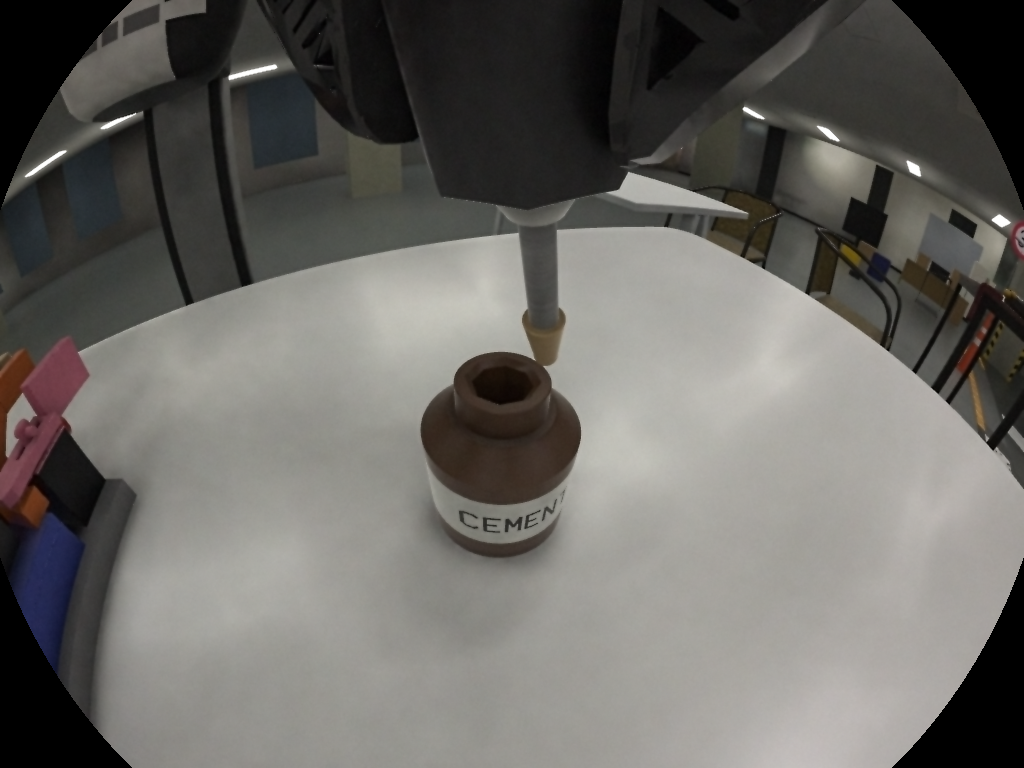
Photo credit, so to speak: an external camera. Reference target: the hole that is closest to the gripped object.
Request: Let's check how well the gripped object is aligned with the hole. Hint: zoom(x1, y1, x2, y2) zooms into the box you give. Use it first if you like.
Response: zoom(400, 200, 710, 510)
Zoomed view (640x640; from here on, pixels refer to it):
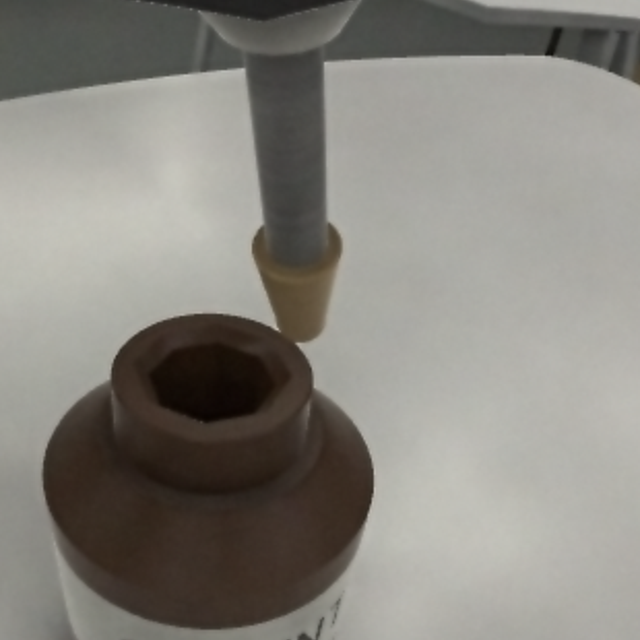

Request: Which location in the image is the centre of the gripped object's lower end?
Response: [301, 330]

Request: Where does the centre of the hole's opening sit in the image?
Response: [212, 369]

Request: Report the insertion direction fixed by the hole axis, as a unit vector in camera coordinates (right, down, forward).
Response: [-0.05, 0.77, 0.63]

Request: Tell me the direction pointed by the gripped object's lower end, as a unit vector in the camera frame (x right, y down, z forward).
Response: [0.11, 0.47, 0.87]

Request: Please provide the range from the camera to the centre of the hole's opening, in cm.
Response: 8.3 cm

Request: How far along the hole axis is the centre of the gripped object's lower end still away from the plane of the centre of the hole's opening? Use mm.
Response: 9.3 mm

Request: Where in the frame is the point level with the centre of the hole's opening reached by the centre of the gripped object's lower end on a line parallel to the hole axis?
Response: [292, 403]

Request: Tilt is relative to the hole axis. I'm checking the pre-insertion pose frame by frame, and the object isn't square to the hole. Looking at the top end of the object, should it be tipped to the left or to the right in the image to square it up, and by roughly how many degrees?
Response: To the right, about 7°

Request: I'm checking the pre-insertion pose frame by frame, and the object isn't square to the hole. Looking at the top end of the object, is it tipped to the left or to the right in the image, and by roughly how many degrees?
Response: To the left, about 7°

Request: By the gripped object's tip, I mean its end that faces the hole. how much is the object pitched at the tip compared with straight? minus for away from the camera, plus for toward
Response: -23°

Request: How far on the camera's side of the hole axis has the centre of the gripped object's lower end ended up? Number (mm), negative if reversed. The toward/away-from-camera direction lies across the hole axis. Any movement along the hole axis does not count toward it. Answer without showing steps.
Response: 4.5

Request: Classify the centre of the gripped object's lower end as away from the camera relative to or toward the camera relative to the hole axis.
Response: toward
